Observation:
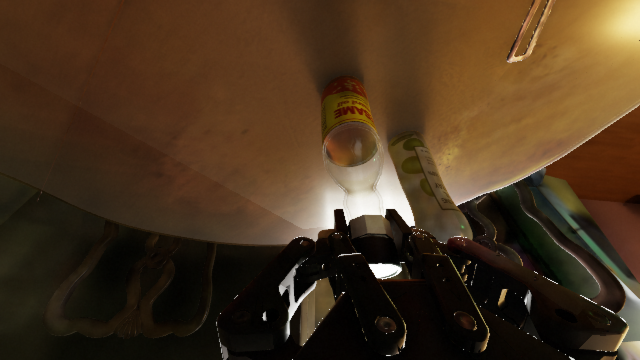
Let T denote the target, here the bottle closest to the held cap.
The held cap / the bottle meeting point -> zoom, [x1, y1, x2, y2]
[310, 200, 410, 300]
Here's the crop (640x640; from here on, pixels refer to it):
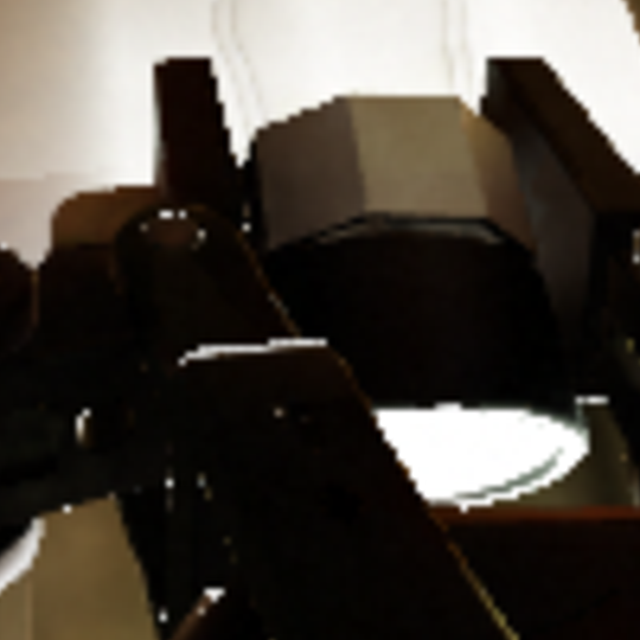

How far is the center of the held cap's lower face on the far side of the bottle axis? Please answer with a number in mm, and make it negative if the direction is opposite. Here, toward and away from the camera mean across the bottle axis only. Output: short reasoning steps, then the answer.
Leading end at [375, 300], bottle at [390, 277]
Gap along the axis ≈ 0.6 mm
Pushed straight on, it lands at [374, 294]
Its miss has a component of 15.0 px farther from the camera
Scale that way ≈ 4.01 px/mm
Offset = 15.0 / 4.01 = 3.7 mm
=> 3.7

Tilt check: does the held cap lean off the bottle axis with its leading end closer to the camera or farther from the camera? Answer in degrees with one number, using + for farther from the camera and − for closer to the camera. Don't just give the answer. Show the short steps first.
Leading end at [375, 300]
10 mm back along its center line: [391, 395]
If it were straight, that would be at [392, 394]
The difference has a component of 0.6 px farther from the camera
At about 3.6 px/mm, that's 0.6 / 3.6 = 0.2 mm
Its back end leans asin(0.2 / 10) = 1° that way, so its leading end points closer to the camera
=> -1

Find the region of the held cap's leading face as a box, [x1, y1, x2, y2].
[211, 225, 543, 362]

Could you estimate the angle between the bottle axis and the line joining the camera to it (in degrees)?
66 degrees

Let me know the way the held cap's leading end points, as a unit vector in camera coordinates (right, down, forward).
[-0.02, -0.76, 0.65]
